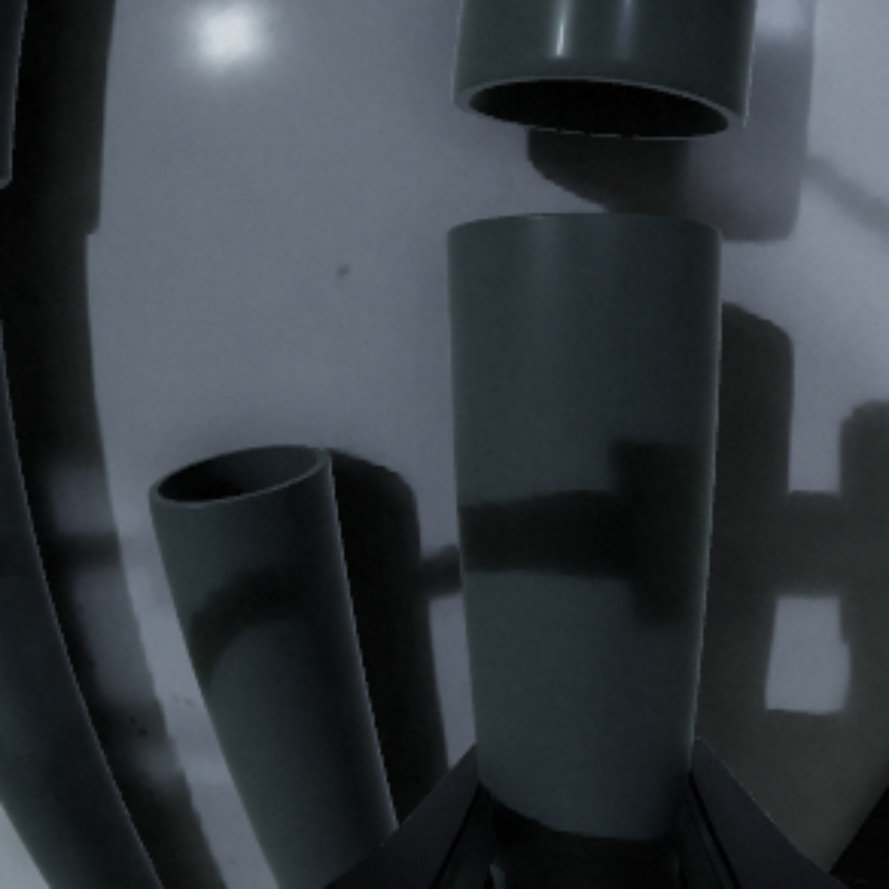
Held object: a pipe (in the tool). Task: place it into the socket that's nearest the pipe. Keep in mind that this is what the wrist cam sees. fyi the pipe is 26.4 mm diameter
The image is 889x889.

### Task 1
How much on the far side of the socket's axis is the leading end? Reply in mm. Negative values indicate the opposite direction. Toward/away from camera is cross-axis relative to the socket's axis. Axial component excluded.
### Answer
-11
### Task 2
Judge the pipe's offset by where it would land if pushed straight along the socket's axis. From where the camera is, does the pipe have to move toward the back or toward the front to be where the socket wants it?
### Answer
back
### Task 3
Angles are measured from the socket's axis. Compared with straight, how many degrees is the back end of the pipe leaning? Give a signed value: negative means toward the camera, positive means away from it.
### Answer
-4°
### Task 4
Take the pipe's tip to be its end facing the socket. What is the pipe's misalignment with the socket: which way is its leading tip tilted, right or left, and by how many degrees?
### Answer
Left, 5 degrees
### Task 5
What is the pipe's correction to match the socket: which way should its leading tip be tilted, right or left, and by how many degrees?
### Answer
Right, 5 degrees
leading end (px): (583, 228)
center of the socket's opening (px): (598, 110)
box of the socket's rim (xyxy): [472, 78, 726, 134]
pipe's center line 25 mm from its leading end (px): (584, 475)
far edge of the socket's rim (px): (596, 131)
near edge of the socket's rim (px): (601, 80)
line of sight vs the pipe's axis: 84 deg
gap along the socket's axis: 14 mm
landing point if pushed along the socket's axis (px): (596, 88)
